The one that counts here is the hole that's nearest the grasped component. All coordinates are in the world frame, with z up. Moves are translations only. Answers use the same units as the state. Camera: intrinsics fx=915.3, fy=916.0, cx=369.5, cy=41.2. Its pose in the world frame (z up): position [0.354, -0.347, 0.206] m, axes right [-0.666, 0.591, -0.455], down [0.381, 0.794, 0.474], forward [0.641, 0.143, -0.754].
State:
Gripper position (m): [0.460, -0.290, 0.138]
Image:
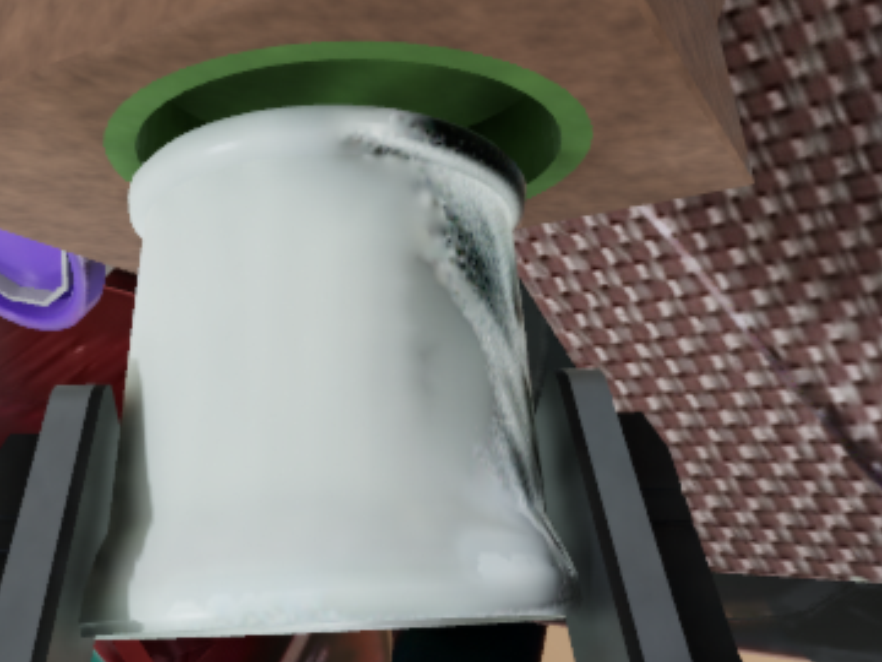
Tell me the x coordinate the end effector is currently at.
0.460
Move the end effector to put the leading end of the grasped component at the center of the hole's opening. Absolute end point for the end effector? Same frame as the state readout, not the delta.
[0.451, -0.294, 0.138]
